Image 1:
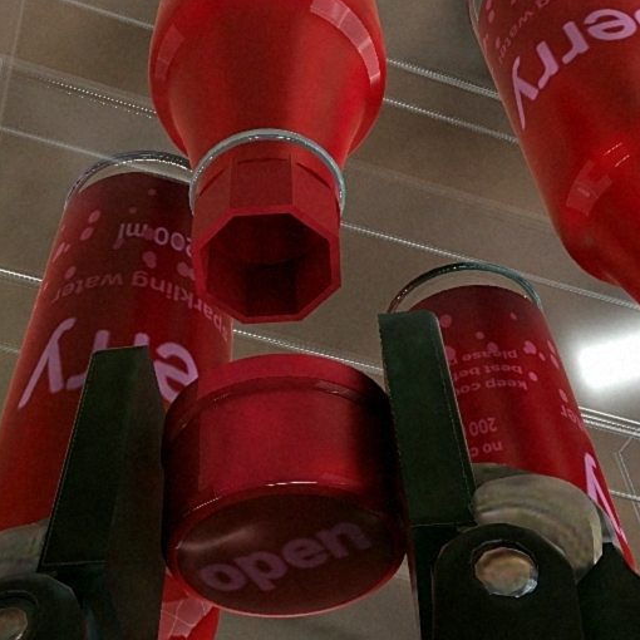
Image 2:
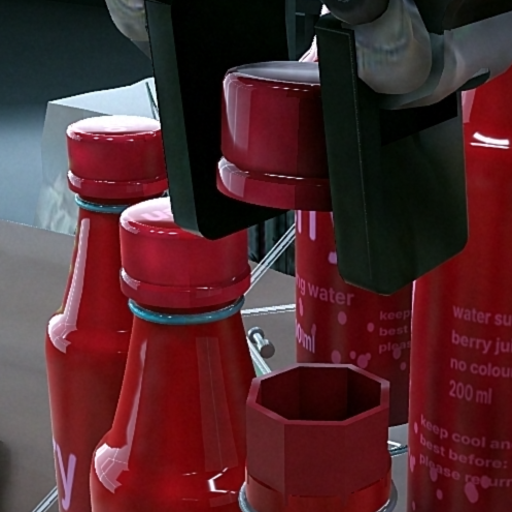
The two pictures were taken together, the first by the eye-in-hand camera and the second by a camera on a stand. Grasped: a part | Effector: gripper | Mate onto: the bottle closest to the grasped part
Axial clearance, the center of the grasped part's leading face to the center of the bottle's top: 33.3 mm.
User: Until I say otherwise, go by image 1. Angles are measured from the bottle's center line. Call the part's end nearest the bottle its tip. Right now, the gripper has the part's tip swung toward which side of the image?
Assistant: Left

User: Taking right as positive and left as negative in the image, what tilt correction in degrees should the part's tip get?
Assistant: 2°

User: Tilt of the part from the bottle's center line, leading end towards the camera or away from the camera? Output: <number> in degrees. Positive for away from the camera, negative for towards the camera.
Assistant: -4

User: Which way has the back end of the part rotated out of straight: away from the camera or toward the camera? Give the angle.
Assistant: Away from the camera, 4°

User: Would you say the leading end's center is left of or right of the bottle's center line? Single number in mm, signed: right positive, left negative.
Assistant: 2

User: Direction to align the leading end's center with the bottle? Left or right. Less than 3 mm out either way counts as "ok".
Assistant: ok
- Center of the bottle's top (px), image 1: [266, 267]
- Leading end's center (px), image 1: [280, 433]
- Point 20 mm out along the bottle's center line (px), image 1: [266, 357]
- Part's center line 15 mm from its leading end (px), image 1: [285, 539]
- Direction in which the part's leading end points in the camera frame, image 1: [-0.04, -0.64, 0.76]
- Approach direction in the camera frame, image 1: [-0.01, -0.59, 0.81]
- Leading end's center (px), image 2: [315, 188]
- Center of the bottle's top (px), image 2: [319, 392]
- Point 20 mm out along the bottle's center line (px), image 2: [320, 275]
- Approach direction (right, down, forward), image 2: [-0.05, 0.93, 0.37]
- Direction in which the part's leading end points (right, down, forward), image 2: [-0.07, 0.95, 0.30]
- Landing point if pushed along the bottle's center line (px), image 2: [314, 388]
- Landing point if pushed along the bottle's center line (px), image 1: [278, 268]
